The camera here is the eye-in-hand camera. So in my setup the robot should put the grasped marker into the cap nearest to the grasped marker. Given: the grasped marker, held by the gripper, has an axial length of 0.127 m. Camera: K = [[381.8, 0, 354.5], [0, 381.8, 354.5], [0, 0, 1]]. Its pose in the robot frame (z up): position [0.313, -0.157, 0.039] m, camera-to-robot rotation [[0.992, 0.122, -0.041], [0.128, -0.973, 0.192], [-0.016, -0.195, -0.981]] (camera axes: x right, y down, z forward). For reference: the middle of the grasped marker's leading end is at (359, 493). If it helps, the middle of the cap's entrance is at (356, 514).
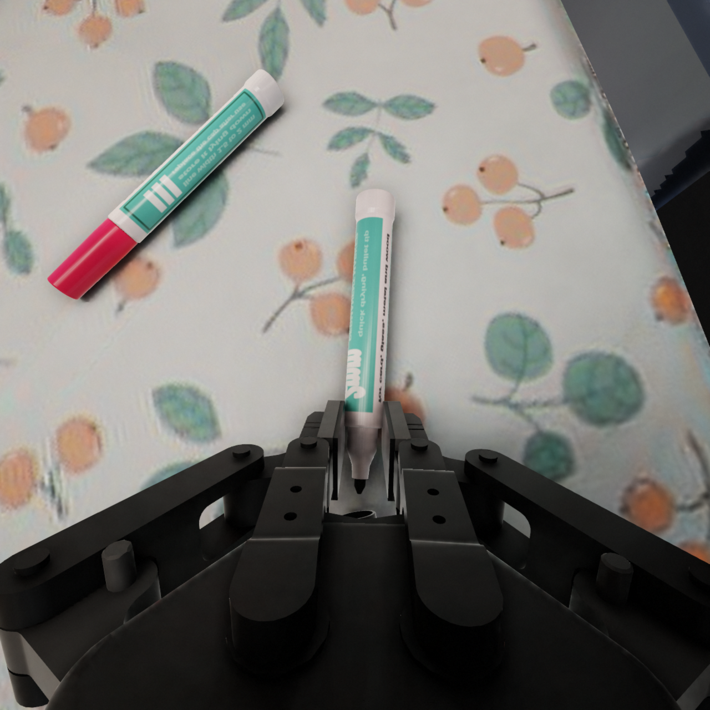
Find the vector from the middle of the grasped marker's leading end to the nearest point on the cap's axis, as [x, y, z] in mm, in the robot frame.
[-2.2, -0.6, -0.2]

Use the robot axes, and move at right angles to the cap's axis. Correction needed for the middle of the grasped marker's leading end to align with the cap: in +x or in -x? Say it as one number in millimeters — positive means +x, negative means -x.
-2.2

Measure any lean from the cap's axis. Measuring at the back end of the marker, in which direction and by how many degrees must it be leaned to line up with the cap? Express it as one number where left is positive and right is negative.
+12°

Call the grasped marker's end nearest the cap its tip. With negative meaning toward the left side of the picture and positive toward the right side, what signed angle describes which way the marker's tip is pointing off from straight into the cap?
-12°

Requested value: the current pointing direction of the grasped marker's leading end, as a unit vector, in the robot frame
[0.07, -1.00, -0.04]

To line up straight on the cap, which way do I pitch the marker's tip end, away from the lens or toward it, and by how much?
Toward the lens, 3°

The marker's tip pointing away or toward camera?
away

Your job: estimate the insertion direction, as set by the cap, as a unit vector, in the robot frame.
[0.27, -0.96, 0.00]

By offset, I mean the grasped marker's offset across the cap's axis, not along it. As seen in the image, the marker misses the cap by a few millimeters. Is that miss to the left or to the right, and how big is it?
To the right, 2.3 mm

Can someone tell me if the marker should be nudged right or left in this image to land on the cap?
It should be nudged left.

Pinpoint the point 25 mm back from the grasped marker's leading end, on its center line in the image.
(362, 429)

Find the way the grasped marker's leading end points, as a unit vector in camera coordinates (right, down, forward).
[-0.06, 0.99, -0.16]

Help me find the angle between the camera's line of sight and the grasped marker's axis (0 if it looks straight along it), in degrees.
79

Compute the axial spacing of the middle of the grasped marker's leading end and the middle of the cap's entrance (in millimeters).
7.8

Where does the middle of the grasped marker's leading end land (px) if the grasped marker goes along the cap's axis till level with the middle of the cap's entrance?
(362, 514)

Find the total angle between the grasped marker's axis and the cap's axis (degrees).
12
